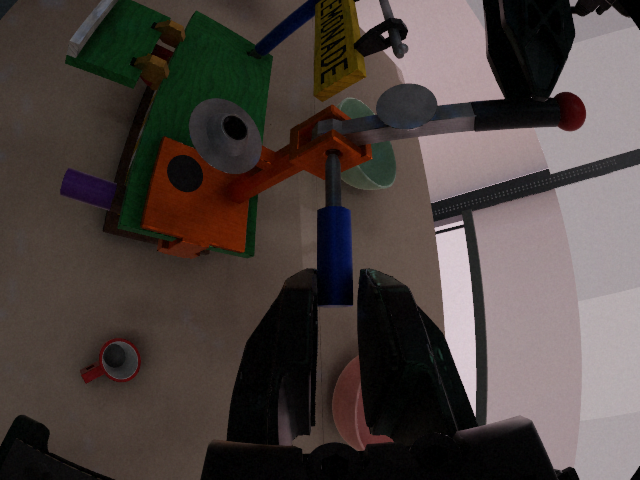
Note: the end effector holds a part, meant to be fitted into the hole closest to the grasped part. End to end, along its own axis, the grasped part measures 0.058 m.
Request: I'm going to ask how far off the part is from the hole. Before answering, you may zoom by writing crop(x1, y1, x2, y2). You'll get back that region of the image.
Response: crop(280, 100, 400, 220)
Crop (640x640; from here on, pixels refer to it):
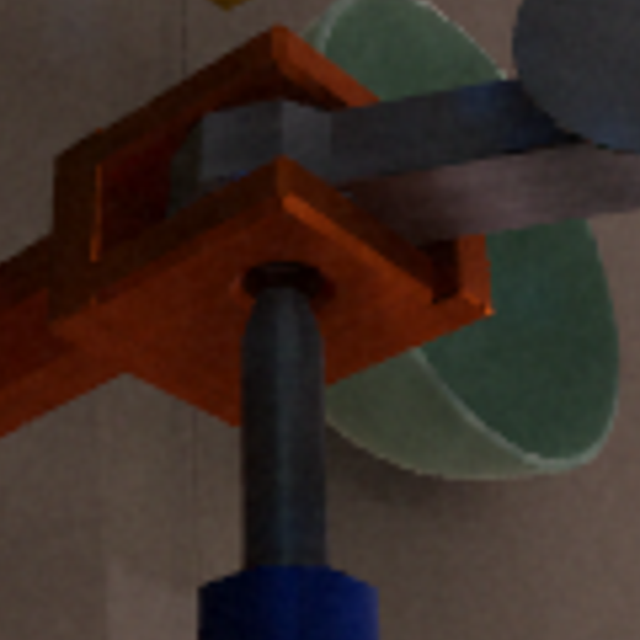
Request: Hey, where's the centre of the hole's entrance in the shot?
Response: (283, 289)
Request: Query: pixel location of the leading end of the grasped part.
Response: (281, 296)
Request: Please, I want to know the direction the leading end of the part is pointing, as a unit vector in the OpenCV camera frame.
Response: [0.00, -0.96, 0.29]
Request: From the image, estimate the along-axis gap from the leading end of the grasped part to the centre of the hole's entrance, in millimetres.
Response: 3.7 mm
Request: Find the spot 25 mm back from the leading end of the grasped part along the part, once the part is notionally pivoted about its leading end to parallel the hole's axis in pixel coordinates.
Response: (286, 606)
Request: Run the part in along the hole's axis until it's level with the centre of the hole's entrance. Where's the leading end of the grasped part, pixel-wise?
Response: (280, 256)
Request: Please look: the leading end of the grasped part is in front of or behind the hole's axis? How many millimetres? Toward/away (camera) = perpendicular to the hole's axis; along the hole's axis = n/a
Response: in front, 4.7 mm
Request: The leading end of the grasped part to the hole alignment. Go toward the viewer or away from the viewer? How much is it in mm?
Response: away, 4.7 mm
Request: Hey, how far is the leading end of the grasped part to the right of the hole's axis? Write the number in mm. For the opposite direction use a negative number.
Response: -0.2
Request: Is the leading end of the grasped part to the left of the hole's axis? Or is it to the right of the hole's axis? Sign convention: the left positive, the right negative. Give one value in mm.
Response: 0.2
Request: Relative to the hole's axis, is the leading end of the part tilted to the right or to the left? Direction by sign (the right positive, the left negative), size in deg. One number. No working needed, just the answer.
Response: 0
